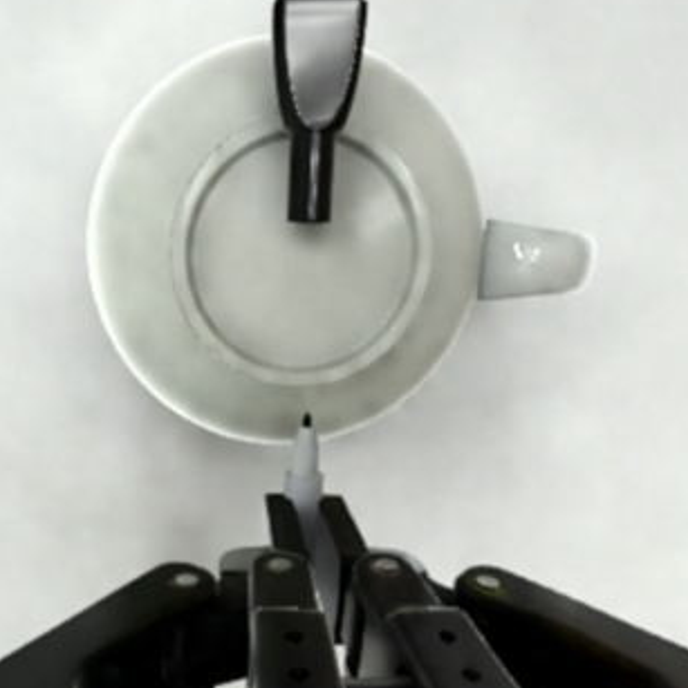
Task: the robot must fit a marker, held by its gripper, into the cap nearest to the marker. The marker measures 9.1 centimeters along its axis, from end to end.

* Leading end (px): (307, 411)
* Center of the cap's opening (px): (308, 222)
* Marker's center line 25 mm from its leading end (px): (302, 507)
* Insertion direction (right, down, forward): [0.02, -0.95, -0.30]
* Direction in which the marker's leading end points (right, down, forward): [0.03, -0.97, -0.23]
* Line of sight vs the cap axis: 88.1°
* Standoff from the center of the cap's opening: 44.2 mm
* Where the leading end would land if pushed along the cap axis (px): (317, 222)
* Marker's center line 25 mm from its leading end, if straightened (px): (302, 504)

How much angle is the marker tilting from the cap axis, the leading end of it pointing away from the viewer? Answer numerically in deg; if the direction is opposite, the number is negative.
3.9
